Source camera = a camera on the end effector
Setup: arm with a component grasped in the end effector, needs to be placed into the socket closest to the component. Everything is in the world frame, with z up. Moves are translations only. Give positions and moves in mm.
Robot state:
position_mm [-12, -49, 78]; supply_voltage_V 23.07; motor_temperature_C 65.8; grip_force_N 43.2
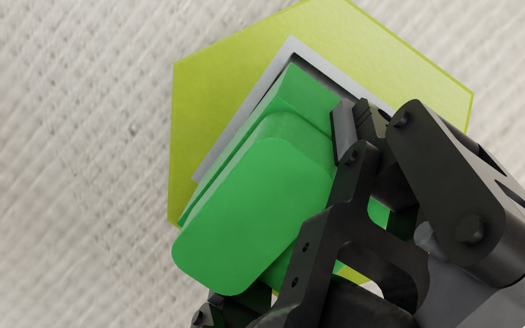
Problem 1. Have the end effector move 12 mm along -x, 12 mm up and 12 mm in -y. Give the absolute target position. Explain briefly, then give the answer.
Now at [-12, -49, 78]
Move by [-12, -12, 12]
x: -12 - 12 = -24
y: -49 - 12 = -61
z: 78 + 12 = 90
=> [-24, -61, 90]
